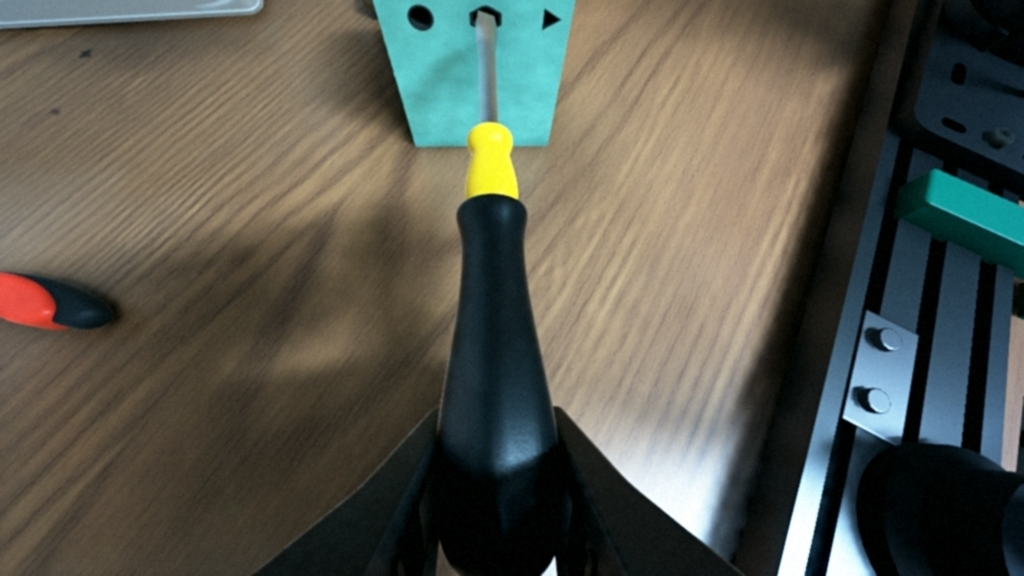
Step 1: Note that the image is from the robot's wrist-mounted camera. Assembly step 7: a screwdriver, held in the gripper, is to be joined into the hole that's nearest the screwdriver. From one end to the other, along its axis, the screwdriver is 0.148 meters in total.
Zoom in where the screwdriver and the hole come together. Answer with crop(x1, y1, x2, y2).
crop(440, 0, 560, 120)
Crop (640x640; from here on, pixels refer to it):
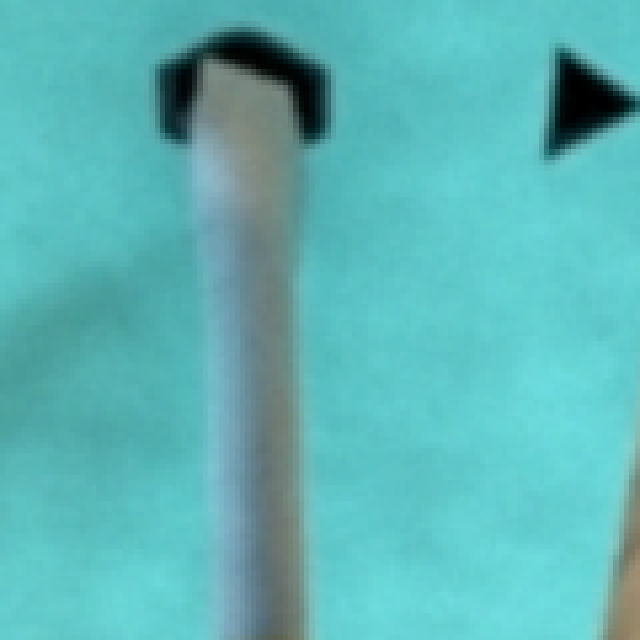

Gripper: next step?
Move the screwdriver 7 mm away from the viewer. Then guide it straight in.

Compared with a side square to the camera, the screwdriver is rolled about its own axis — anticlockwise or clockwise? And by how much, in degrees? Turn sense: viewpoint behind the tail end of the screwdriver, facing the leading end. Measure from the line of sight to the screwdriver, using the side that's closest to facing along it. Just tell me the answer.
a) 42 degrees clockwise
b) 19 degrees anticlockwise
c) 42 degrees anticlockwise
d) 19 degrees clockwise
d

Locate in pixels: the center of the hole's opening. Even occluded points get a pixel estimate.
(243, 101)

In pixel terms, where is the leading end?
(244, 77)

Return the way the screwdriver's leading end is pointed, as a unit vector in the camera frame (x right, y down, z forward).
[-0.04, -0.95, 0.30]

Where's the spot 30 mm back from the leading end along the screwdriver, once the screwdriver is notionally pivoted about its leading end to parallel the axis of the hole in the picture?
(255, 471)

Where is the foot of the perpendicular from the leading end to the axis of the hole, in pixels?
(246, 197)

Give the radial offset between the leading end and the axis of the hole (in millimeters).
7 mm

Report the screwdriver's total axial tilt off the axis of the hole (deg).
2 degrees
